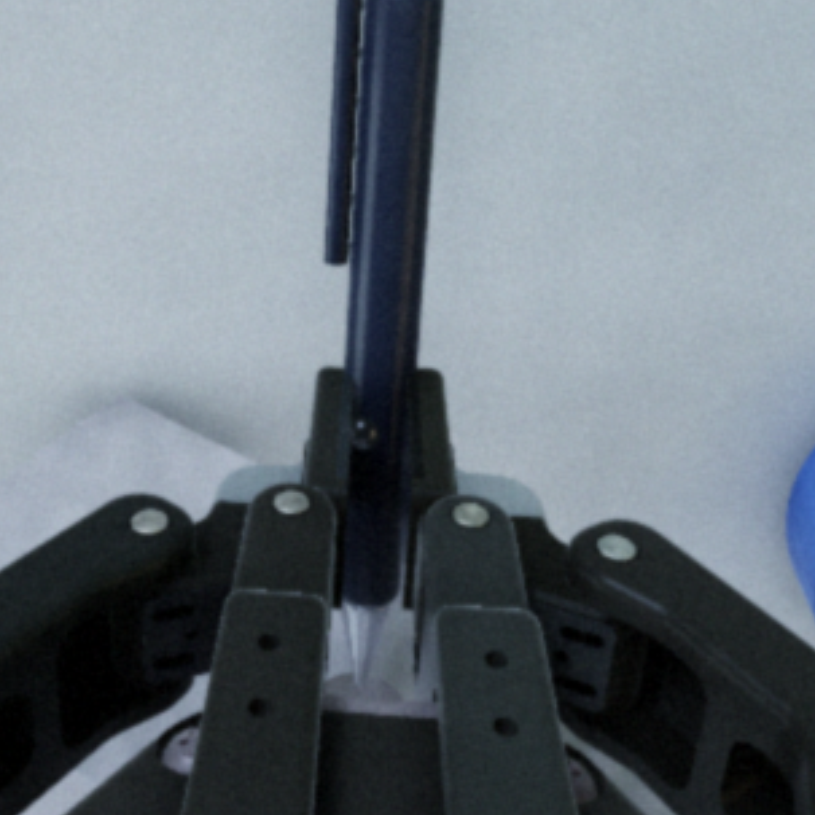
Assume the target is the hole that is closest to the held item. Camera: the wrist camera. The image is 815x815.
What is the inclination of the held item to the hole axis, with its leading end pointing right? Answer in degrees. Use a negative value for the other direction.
3

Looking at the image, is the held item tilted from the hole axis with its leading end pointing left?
No

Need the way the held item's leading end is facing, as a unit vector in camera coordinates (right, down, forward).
[-0.04, 0.97, 0.25]

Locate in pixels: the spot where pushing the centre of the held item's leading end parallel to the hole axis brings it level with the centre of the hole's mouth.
(358, 700)

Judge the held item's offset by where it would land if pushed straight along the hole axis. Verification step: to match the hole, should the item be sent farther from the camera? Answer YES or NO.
NO

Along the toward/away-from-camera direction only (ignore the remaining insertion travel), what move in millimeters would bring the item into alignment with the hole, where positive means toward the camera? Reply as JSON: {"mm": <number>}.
{"mm": 3}

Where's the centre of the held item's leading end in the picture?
(360, 684)

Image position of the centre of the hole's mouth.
(359, 713)

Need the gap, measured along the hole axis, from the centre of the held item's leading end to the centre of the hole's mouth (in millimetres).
4

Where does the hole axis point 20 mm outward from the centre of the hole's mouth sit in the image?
(369, 635)

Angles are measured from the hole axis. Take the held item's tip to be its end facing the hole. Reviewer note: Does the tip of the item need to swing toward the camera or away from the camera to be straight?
The tip needs to swing 12° away from the camera.

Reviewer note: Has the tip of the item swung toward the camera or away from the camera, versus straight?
The tip has swung 12° toward the camera.
